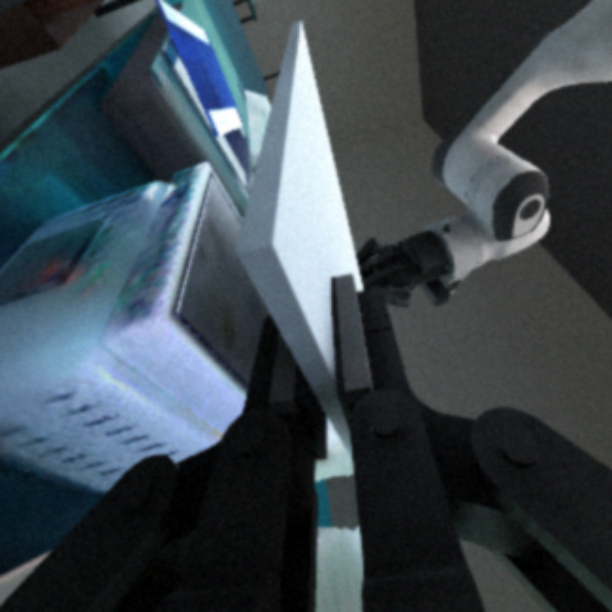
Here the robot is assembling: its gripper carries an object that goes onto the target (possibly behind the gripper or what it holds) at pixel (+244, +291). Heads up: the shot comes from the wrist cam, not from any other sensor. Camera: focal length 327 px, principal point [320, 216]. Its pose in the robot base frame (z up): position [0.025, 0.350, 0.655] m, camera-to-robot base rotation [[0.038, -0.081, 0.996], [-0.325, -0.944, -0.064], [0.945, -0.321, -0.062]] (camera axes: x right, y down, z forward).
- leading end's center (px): [343, 285]
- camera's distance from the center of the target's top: 21.7 cm
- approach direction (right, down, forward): [-0.95, 0.32, 0.06]
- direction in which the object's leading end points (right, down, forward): [-0.97, 0.19, 0.12]
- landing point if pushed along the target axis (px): [241, 319]
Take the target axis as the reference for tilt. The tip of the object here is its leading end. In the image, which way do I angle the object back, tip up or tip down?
Tip down
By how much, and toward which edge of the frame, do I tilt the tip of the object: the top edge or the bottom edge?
8° toward the bottom edge
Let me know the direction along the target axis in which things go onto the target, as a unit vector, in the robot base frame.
[0.00, 0.00, -1.00]
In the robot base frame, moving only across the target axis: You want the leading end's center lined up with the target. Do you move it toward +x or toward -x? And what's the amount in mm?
Can't tell exactly from this view: probably between 13 mm +x and 26 mm +x. A closer look or another angle would help.
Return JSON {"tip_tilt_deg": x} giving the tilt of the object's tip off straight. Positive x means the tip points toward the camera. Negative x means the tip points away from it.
{"tip_tilt_deg": -2}
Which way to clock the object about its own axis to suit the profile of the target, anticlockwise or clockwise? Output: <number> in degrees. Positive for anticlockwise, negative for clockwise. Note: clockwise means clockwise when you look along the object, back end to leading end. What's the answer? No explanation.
-1
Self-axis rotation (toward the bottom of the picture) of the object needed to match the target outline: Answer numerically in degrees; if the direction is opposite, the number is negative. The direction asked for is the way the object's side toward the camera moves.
-1
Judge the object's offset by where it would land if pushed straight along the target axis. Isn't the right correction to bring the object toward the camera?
No
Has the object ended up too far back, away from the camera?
No
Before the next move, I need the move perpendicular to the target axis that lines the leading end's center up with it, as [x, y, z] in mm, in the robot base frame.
[20.5, 10.2, 0.0]
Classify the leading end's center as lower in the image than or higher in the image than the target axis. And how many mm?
lower, 15 mm
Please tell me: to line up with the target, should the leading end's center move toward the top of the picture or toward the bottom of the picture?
up
